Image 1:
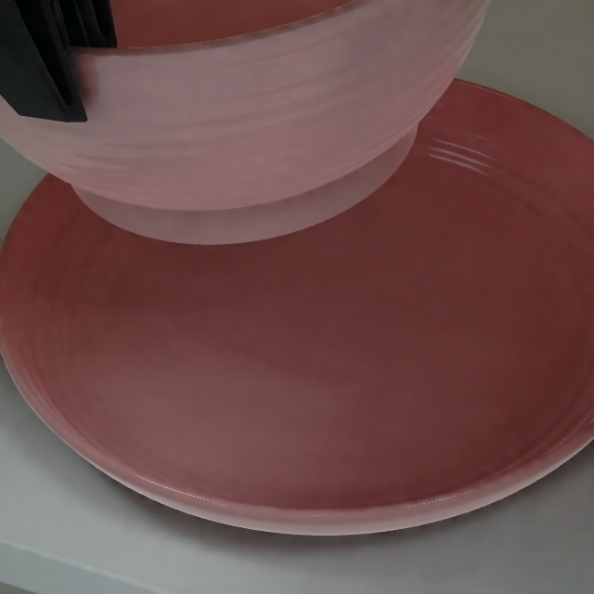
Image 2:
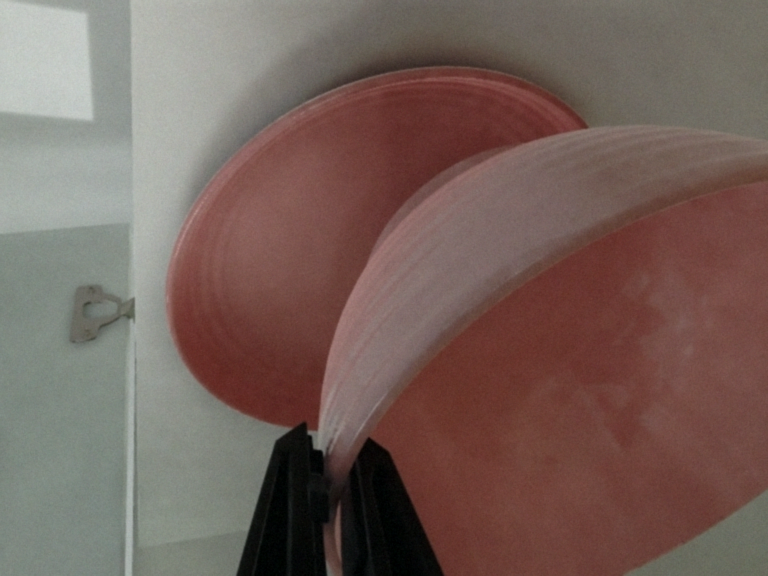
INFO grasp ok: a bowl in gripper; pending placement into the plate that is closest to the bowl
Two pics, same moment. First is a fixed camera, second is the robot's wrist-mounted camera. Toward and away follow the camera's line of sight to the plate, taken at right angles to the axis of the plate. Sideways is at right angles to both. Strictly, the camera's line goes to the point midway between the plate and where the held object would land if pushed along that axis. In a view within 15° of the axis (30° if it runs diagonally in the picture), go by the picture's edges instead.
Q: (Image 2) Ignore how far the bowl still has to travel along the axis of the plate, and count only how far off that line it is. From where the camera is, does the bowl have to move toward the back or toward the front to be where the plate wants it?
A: back
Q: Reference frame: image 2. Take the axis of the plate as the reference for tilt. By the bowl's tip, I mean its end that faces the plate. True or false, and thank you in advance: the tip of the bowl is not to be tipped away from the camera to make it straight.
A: True
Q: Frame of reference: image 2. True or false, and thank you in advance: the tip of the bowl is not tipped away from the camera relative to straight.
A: False
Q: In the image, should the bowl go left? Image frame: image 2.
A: Yes
